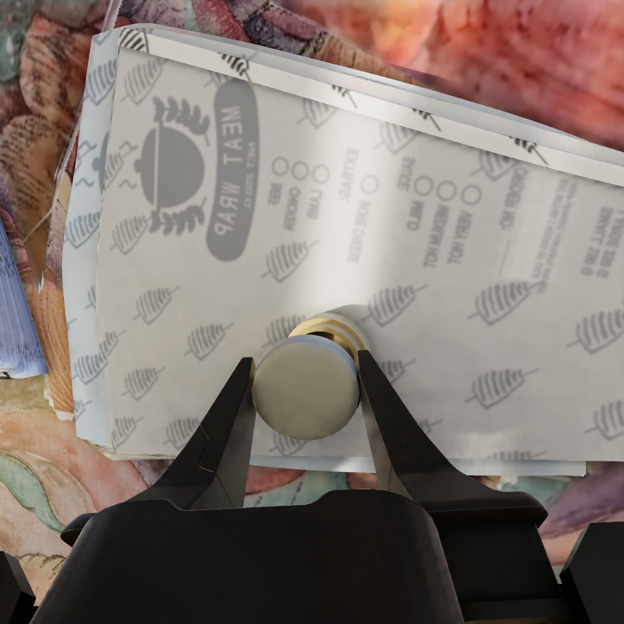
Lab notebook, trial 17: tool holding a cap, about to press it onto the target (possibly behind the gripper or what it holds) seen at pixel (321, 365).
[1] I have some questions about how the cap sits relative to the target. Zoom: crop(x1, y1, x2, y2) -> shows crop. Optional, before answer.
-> crop(220, 270, 430, 480)
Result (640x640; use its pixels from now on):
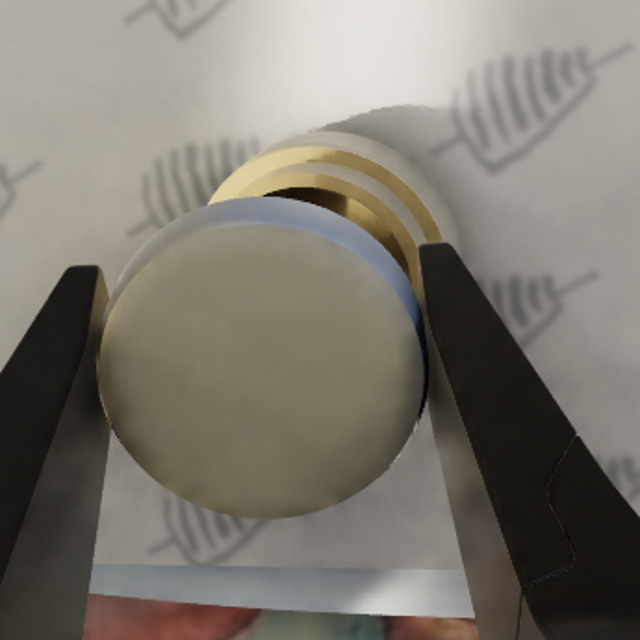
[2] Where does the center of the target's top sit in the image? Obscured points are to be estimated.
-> [308, 289]
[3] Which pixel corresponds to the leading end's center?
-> [264, 346]
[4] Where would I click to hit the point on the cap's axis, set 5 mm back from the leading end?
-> [262, 364]
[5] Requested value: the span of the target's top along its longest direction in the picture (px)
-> 242 px
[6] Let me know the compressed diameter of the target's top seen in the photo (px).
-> 223 px
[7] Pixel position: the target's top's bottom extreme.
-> [307, 403]
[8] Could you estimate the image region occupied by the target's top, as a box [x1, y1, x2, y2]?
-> [193, 172, 427, 403]
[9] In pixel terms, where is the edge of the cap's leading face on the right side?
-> [426, 345]
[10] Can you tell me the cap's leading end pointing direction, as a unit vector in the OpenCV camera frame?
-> [0.05, -0.29, 0.96]
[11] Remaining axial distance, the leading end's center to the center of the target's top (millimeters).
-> 24.5 mm
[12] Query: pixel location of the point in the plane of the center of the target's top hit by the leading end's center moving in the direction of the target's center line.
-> [310, 287]
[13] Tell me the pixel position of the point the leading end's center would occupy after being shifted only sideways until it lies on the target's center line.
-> [262, 349]
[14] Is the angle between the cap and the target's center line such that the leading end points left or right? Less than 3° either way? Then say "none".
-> Left
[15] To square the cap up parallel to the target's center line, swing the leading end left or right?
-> Right
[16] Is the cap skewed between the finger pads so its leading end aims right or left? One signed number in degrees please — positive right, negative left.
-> 1.7
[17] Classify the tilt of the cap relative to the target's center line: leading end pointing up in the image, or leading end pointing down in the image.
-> Up
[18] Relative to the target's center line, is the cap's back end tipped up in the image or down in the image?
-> Down
